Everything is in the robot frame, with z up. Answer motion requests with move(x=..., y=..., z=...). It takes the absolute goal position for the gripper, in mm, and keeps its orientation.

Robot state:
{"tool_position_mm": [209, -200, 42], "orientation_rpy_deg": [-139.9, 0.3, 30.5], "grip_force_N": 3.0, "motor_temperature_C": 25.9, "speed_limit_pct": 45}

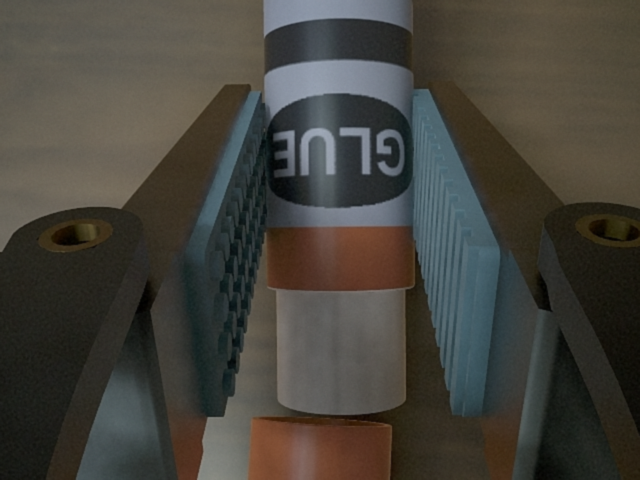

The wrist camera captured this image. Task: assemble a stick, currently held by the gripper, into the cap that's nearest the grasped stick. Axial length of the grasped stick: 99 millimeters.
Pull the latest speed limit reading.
45%
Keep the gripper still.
move(x=209, y=-200, z=42)
